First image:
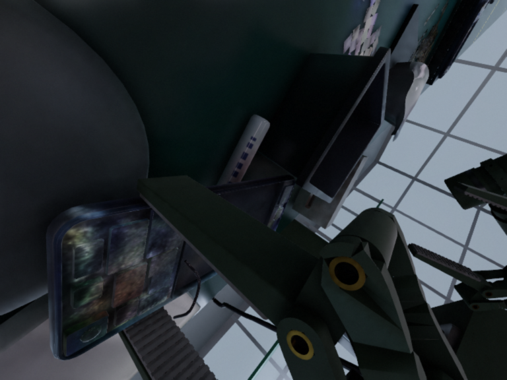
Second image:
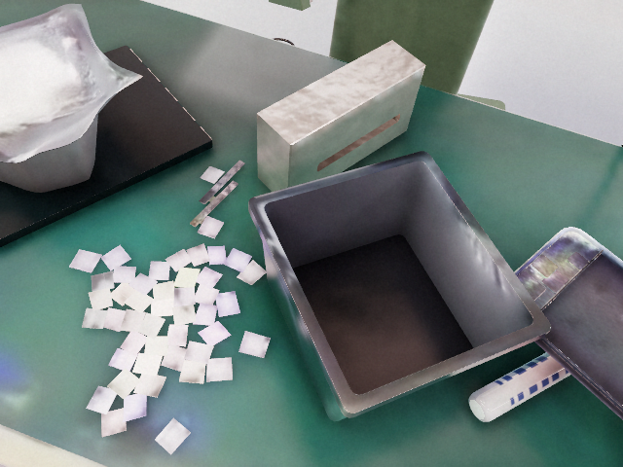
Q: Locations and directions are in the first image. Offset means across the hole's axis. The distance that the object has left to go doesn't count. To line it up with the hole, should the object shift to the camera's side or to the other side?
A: the other side
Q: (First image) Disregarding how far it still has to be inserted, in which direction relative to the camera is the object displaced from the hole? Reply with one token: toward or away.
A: toward
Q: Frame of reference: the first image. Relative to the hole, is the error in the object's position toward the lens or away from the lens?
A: Toward the lens
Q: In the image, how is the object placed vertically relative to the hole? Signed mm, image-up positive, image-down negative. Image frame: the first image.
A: -14.8 mm
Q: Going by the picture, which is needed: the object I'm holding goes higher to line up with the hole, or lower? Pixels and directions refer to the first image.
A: higher
